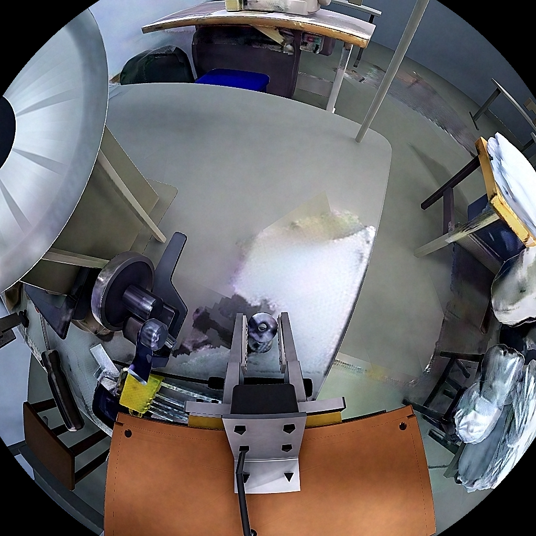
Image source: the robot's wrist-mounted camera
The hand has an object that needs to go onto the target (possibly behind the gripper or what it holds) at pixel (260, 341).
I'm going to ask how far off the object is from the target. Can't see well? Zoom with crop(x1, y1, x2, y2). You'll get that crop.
crop(200, 270, 310, 380)
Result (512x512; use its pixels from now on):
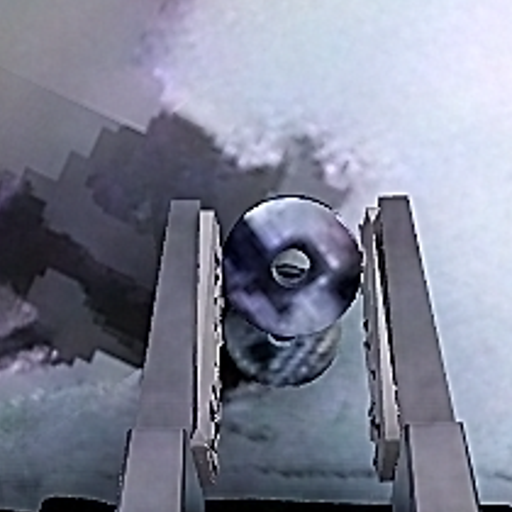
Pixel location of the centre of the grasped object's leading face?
[291, 261]
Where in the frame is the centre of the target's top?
[282, 331]
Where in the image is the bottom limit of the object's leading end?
[291, 326]
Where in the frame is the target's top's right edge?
[342, 331]
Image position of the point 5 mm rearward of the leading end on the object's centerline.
[291, 265]
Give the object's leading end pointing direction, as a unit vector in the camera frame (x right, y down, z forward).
[-0.03, 0.14, 0.99]
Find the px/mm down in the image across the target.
5.3
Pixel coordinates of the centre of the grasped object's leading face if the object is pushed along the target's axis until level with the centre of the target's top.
[291, 257]
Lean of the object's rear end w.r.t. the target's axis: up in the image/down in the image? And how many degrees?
Down, 5.3°
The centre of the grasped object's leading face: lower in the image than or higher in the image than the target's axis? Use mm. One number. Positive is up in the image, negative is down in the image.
14.0
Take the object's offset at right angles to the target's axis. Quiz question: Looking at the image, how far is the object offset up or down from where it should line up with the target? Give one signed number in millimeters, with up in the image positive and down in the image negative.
+14.0 mm
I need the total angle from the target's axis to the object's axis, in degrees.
5.3°
